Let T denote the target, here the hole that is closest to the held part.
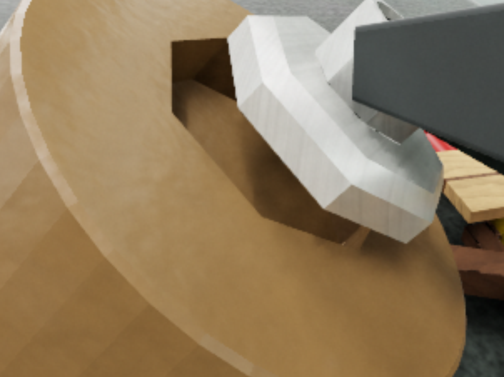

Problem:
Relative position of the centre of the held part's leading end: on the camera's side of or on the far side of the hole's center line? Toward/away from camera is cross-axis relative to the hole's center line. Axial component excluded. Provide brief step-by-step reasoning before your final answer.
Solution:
Leading end at [328, 125], hole at [282, 128]
Gap along the axis ≈ 8.1 mm
Pushed straight in, it lands at [301, 153]
Its miss has a component of 5.0 px towards the camera
Scale that way ≈ 2.23 px/mm
Offset = 5.0 / 2.23 = 2.2 mm
Final answer: camera's side
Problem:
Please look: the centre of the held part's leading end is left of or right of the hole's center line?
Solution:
right
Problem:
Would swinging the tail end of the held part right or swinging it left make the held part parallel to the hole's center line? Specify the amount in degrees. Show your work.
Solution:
Leading end at [328, 125]
10 mm back along its center line: [365, 90]
If it were straight, that would be at [364, 88]
The difference has a component of 1.7 px right
At about 5.49 px/mm, that's 1.7 / 5.49 = 0.3 mm
Its tail end leans asin(0.3 / 10) = 2° that way, so its leading end points left
Final answer: left, 2°
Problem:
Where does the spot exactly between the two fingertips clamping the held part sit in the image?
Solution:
[377, 65]
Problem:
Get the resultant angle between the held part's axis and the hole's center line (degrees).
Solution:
2°
